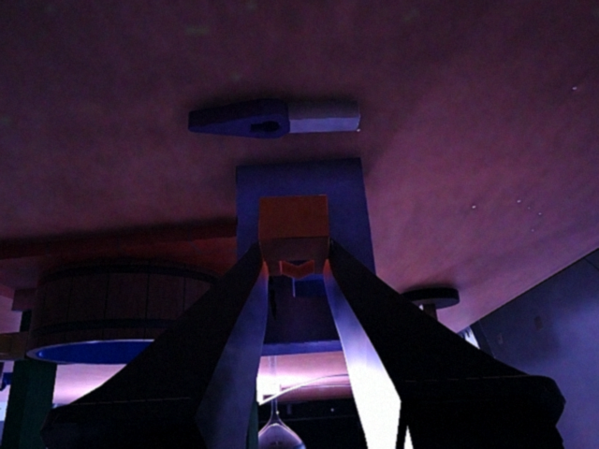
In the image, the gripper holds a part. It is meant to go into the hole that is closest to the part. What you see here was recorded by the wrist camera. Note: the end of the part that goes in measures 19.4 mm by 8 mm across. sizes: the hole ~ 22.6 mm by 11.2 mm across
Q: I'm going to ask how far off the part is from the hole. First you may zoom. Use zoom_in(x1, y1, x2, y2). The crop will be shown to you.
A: zoom_in(220, 170, 430, 380)
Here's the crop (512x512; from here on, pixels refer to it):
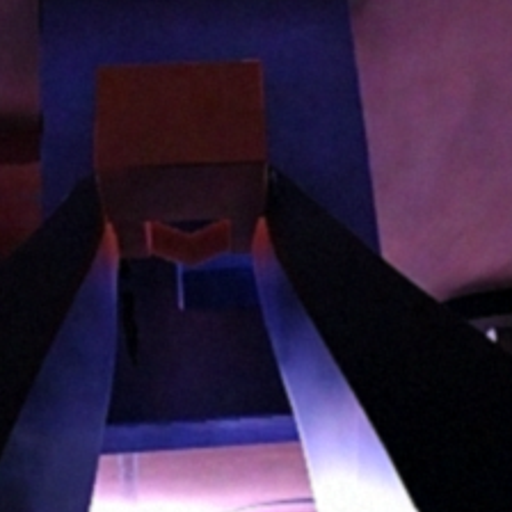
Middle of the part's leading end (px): (191, 256)
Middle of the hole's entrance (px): (251, 269)
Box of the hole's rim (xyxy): [175, 229, 329, 310]
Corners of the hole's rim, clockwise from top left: (175, 239), (321, 229), (329, 300), (180, 310)
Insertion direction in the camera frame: [0.03, 0.38, 0.93]
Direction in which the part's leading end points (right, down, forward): [0.03, 0.51, 0.86]
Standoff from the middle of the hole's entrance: 10.3 mm
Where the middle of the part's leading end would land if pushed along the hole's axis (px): (193, 275)
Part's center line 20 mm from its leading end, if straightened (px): (186, 214)
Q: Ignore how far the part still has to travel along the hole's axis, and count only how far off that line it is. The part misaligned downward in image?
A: Yes
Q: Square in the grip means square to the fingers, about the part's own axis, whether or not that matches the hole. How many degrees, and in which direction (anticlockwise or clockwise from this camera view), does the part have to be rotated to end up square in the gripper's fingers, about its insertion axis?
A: 2°, anticlockwise
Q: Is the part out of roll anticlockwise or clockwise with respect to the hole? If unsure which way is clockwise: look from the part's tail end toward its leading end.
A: Clockwise
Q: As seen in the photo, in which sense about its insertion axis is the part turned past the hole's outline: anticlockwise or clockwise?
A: clockwise
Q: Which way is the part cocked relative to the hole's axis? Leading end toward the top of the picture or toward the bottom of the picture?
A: Down
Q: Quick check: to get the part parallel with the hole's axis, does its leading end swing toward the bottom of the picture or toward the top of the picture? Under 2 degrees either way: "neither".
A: Up
